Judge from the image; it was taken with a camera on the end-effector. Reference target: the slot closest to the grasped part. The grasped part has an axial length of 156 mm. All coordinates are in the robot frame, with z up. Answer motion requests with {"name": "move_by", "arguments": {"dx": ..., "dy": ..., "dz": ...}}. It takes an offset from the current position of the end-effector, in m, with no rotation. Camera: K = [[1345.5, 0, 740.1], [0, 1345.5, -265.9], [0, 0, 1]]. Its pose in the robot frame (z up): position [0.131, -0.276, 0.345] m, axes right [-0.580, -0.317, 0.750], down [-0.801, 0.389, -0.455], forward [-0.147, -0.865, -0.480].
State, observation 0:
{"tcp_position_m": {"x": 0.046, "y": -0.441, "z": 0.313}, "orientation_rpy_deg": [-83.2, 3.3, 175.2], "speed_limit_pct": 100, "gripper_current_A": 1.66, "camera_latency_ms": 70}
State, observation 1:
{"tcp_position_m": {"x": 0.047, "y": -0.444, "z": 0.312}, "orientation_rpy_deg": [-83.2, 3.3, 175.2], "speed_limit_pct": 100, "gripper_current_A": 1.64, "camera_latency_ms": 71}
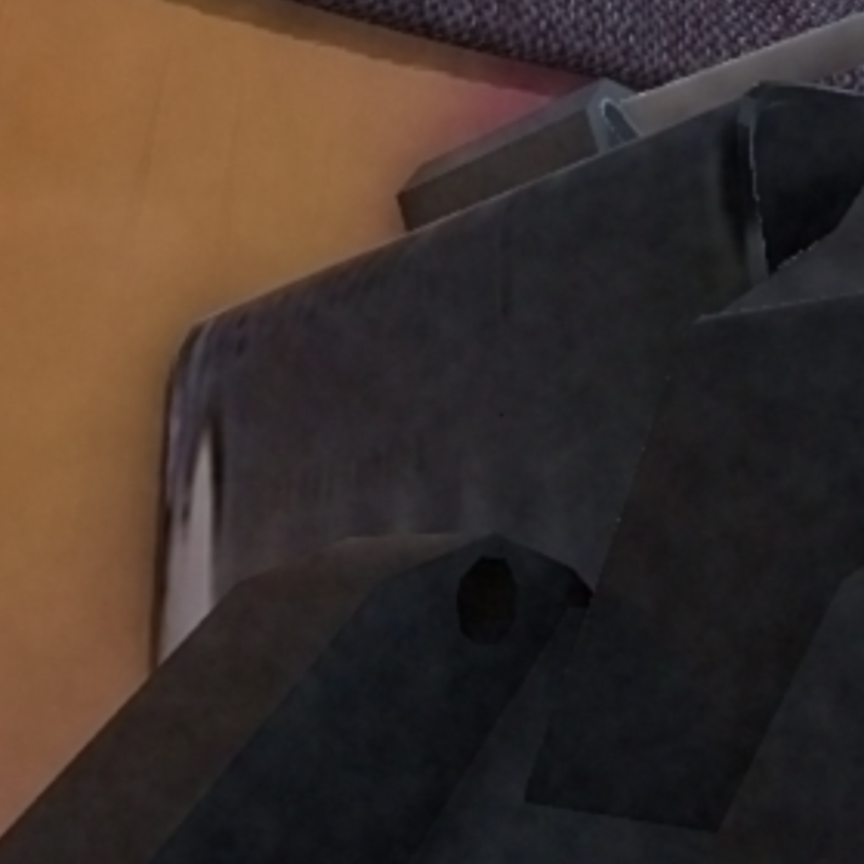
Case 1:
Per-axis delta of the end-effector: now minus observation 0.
{"x": 0.001, "y": -0.003, "z": -0.001}
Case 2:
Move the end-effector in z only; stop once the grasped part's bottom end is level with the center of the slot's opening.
{"name": "move_by", "arguments": {"dx": 0.000, "dy": 0.000, "dz": -0.004}}
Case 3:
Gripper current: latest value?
1.64 A
